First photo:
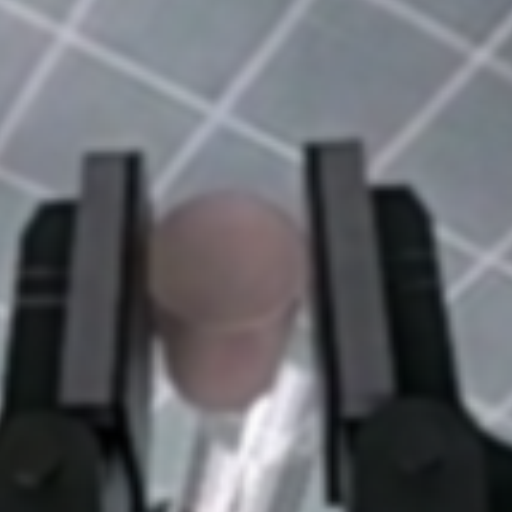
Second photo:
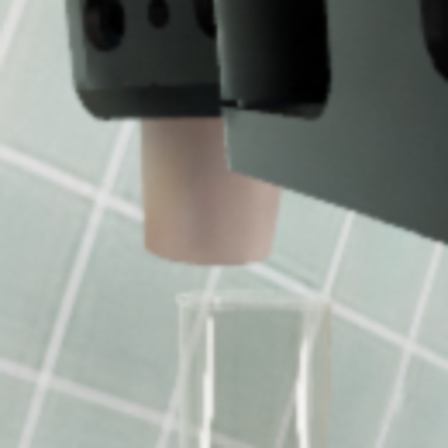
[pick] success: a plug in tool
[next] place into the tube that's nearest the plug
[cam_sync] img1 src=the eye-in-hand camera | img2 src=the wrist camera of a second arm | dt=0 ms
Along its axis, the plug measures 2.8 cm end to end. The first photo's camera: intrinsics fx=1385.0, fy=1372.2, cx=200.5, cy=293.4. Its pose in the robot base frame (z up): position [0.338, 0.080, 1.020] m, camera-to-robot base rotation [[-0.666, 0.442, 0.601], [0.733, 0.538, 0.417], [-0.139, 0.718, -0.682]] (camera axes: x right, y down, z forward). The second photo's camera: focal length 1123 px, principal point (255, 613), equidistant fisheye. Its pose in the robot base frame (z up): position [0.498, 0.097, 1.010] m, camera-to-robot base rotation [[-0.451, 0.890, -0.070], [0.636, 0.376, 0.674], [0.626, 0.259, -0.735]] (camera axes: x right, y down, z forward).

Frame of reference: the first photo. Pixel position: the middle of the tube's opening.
(262, 405)
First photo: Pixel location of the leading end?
(222, 365)
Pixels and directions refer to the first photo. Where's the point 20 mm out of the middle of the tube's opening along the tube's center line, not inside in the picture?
(288, 310)
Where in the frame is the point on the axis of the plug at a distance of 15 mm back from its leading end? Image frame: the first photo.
(224, 309)
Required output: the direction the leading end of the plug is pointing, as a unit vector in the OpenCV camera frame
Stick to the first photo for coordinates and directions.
[0.00, 0.51, 0.86]
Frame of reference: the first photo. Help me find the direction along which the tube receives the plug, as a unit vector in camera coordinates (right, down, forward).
[-0.13, 0.66, 0.74]
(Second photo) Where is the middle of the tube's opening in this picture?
(255, 295)
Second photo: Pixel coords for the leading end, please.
(207, 251)
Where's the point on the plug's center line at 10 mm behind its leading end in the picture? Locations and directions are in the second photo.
(213, 171)
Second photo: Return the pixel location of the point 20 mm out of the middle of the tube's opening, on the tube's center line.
(257, 136)
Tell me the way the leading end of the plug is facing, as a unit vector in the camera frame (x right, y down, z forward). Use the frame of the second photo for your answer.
[-0.07, 0.84, 0.54]
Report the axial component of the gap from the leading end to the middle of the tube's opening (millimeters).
5
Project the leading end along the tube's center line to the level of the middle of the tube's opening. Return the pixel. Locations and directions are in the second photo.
(207, 295)
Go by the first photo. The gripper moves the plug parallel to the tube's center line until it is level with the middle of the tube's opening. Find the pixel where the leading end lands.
(216, 389)
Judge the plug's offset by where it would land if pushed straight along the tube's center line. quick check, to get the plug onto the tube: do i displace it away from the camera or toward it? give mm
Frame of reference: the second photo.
away from the camera, 3 mm
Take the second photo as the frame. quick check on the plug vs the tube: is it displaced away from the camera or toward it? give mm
toward the camera, 3 mm
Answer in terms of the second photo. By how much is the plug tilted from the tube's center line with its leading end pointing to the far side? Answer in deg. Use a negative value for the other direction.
13
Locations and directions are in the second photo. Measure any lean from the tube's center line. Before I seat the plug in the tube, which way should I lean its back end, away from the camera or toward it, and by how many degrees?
Away from the camera, by 13 degrees.
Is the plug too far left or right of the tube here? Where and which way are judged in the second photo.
left
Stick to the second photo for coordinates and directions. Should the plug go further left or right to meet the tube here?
right
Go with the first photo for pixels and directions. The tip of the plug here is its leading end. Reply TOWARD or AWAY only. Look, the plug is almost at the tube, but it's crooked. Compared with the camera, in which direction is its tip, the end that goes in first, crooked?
AWAY
